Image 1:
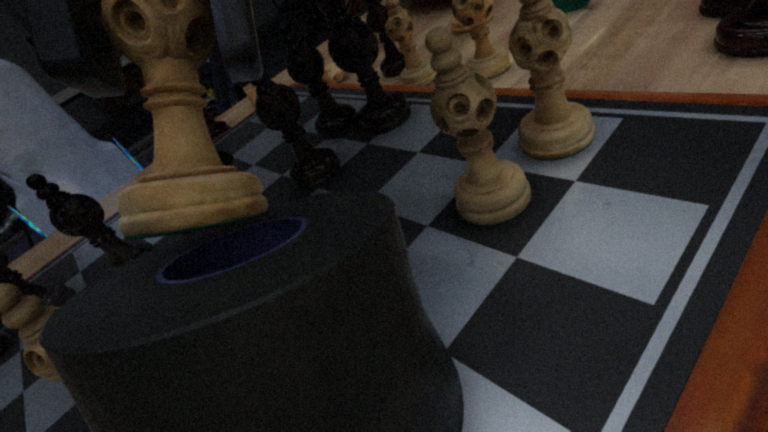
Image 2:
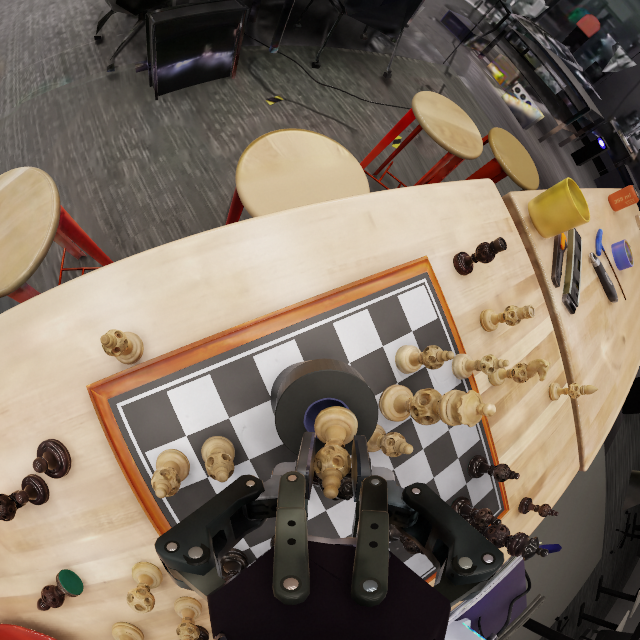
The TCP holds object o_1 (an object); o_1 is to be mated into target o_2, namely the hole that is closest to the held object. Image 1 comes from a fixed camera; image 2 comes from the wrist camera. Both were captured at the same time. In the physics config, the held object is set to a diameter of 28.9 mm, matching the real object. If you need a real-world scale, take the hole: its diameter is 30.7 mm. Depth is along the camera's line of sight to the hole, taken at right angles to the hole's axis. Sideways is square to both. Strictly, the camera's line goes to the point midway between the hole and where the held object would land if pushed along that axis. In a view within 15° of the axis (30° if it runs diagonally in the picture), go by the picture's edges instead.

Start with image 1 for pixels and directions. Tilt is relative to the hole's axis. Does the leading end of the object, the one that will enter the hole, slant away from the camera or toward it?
toward
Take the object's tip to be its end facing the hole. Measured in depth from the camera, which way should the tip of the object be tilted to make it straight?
Away from the camera
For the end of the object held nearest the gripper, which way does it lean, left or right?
right
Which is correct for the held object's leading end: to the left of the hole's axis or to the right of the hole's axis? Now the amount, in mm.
5.0 mm left
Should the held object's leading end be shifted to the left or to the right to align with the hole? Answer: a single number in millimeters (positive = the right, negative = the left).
+5.0
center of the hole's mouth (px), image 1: [235, 245]
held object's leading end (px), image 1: [199, 224]
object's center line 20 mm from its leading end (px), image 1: [181, 130]
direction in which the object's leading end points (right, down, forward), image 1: [0.14, 0.98, 0.12]
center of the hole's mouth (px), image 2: [327, 419]
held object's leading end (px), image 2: [336, 423]
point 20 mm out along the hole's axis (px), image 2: [331, 433]
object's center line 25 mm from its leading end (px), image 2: [334, 445]
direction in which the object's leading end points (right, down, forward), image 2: [0.07, -0.26, 0.96]
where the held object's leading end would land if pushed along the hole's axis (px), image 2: [334, 418]
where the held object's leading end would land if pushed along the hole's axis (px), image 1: [212, 254]
